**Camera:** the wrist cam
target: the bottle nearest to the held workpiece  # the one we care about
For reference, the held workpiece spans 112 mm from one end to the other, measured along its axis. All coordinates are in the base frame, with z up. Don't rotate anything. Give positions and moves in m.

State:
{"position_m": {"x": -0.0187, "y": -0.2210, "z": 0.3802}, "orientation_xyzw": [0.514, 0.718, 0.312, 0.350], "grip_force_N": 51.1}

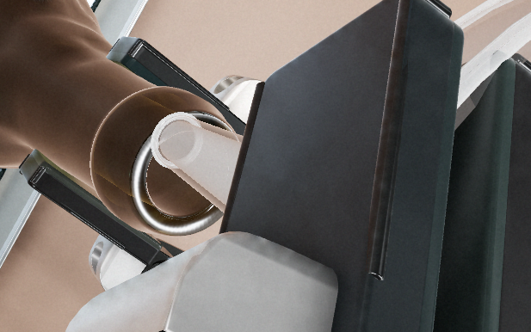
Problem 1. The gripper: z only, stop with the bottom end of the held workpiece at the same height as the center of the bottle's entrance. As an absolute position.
{"x": -0.0187, "y": -0.2210, "z": 0.3781}
